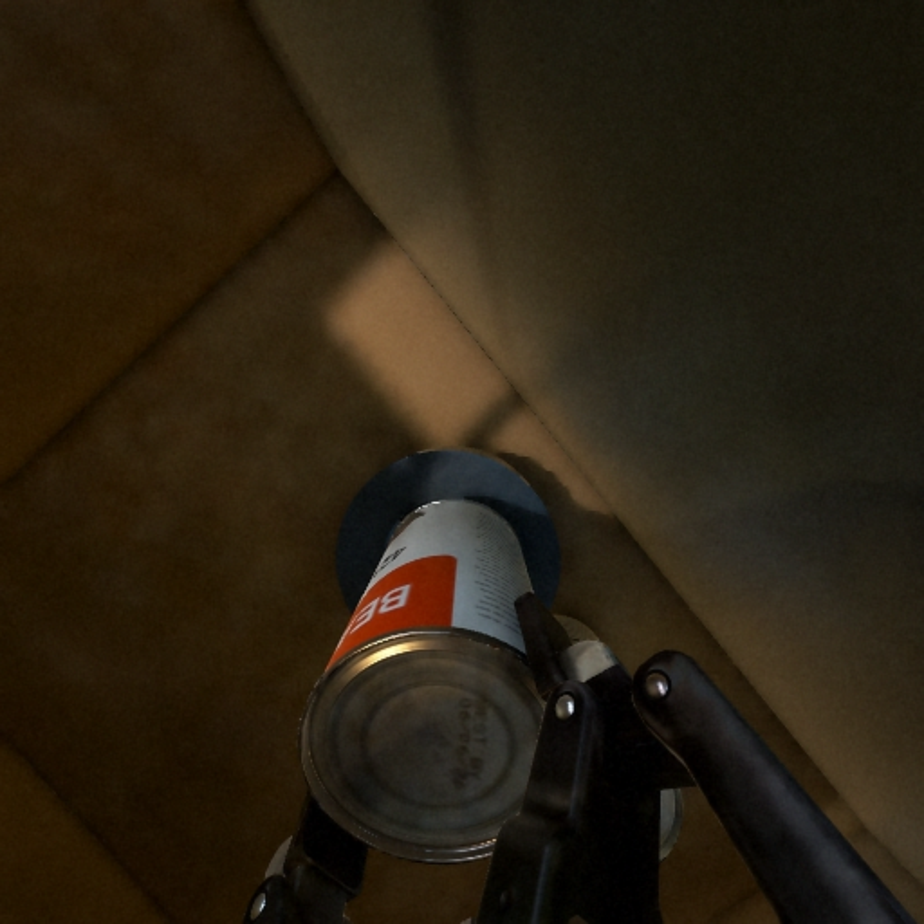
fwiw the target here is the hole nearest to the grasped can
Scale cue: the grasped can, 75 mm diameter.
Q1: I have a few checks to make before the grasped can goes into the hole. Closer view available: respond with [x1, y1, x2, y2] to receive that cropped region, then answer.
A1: [280, 450, 690, 860]
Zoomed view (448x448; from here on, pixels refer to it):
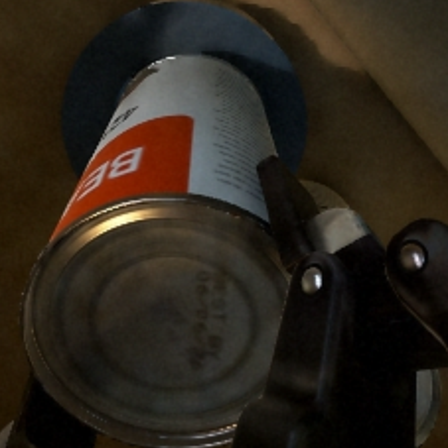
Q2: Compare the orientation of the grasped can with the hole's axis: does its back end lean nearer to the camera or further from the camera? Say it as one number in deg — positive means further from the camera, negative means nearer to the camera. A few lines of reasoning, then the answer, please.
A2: If it were straight, the grasped can would be seen about 20° from end-on
It's seen about 27° from end-on
Its back end leans 27 - 20 = 7° further from the camera, so its leading end points nearer to the camera
Final answer: 7
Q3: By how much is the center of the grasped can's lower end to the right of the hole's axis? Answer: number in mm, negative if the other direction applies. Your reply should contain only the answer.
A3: 4.7
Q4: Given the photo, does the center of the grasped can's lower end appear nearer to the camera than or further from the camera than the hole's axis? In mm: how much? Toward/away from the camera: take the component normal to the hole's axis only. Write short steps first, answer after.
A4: Leading end at [191, 125], hole at [182, 124]
Gap along the axis ≈ 16.3 mm
Pushed straight in, it lands at [193, 114]
Its miss has a component of 12.4 px nearer to the camera
Scale that way ≈ 1.8 px/mm
Offset = 12.4 / 1.8 = 6.9 mm
Final answer: 6.9 mm nearer
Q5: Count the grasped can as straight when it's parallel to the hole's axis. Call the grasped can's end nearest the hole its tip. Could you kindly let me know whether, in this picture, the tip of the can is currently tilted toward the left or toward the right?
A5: The tip is tilted toward the left.
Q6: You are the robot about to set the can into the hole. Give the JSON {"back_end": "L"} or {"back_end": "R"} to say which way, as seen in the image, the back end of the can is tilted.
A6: {"back_end": "R"}
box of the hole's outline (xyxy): [112, 55, 252, 191]
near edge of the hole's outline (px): [198, 57]
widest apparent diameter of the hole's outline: 141 px
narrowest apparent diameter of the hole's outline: 134 px
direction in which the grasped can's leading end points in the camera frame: [0.02, -0.20, 0.98]
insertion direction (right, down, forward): [0.06, -0.09, 0.99]
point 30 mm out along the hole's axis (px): [175, 146]
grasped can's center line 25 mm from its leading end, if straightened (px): [187, 144]
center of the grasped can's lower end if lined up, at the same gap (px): [178, 135]
